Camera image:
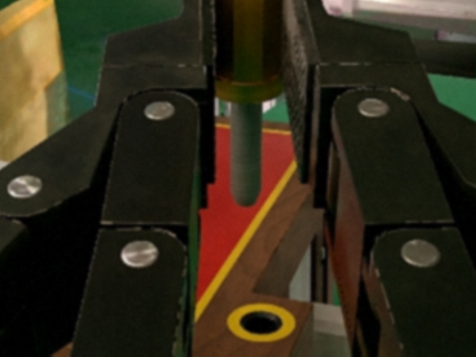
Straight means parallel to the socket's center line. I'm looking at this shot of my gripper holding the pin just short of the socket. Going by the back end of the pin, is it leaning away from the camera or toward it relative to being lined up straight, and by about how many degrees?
Toward the camera, 5°
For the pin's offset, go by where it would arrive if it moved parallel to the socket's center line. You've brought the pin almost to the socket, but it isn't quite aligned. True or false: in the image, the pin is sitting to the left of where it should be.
True
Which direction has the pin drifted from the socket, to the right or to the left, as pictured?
It has drifted to the left.
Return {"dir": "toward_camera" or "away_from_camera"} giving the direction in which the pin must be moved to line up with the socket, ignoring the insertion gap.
{"dir": "toward_camera"}
